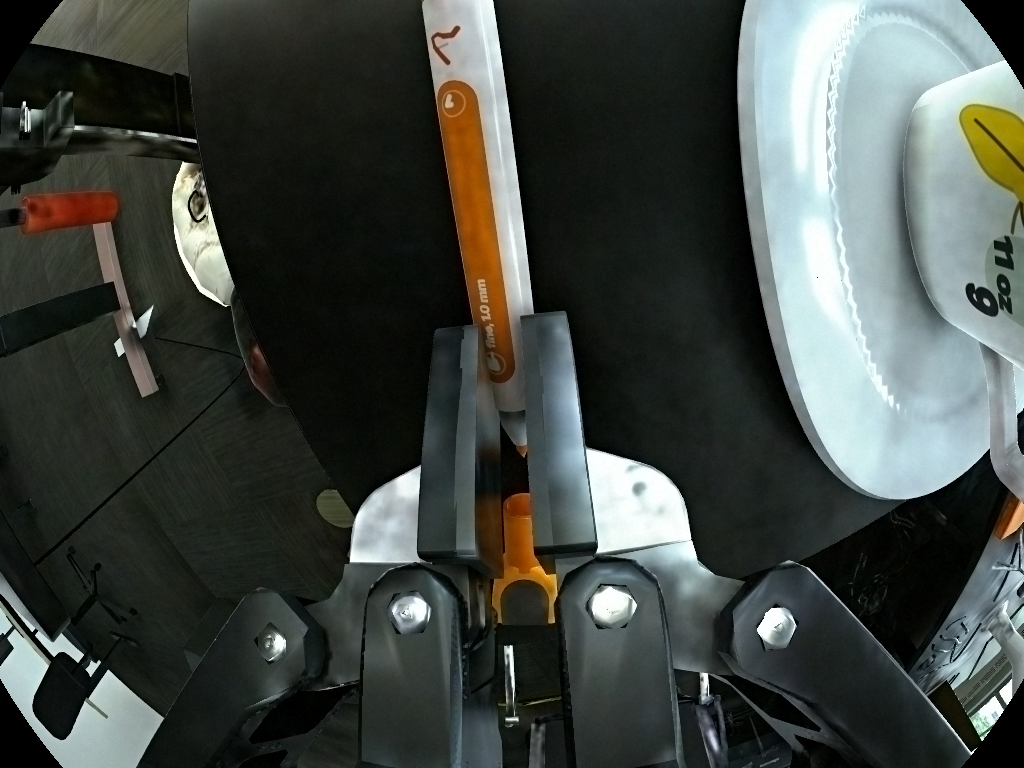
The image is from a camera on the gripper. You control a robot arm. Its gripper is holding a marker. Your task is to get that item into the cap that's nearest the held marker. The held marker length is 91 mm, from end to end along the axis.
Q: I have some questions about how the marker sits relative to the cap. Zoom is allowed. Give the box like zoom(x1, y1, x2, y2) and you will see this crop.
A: zoom(390, 340, 680, 630)
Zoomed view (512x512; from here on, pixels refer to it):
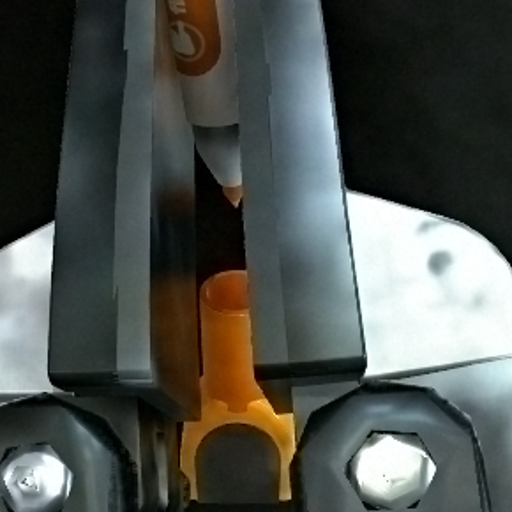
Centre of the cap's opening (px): (236, 291)
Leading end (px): (236, 208)
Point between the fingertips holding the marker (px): (210, 30)
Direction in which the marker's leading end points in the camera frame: [0.13, 0.84, 0.52]
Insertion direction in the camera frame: [0.03, 0.94, 0.35]
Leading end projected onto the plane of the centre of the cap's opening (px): (237, 310)
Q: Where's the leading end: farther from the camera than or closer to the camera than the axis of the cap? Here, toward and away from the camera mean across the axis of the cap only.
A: Closer
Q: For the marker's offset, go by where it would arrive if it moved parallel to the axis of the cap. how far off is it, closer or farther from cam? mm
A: closer, 4 mm
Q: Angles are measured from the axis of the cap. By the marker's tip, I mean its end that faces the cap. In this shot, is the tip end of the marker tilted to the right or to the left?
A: It's tilted to the right.
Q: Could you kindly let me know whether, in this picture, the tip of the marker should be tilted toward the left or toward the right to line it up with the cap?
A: The tip should be tilted toward the left.
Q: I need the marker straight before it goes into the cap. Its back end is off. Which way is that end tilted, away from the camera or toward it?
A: Toward the camera.
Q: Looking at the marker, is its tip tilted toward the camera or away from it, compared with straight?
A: away
